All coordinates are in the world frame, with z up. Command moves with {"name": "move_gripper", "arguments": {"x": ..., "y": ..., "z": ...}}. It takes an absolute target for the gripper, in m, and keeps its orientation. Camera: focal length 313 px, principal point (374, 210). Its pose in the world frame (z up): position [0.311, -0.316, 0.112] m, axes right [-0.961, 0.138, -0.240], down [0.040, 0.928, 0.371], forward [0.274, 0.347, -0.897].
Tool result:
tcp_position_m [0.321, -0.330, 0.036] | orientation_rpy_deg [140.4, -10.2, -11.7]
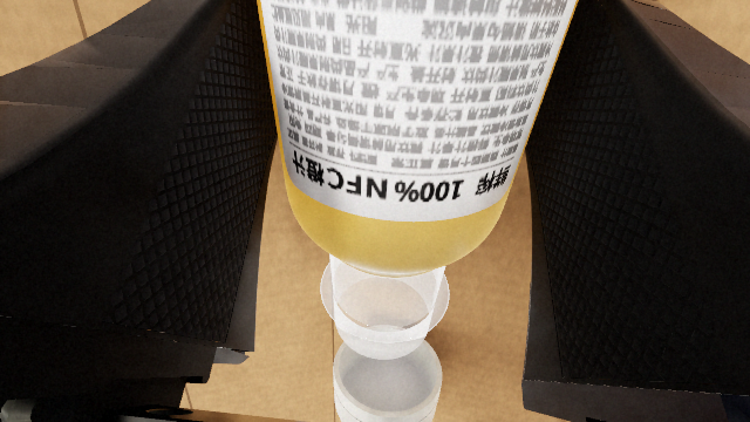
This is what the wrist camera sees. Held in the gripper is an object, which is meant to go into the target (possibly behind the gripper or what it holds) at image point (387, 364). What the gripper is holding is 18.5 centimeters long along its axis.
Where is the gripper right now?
[0.321, -0.330, 0.036]
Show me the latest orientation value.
[140.4, -10.2, -11.7]
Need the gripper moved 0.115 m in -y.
{"name": "move_gripper", "arguments": {"x": 0.321, "y": -0.445, "z": 0.036}}
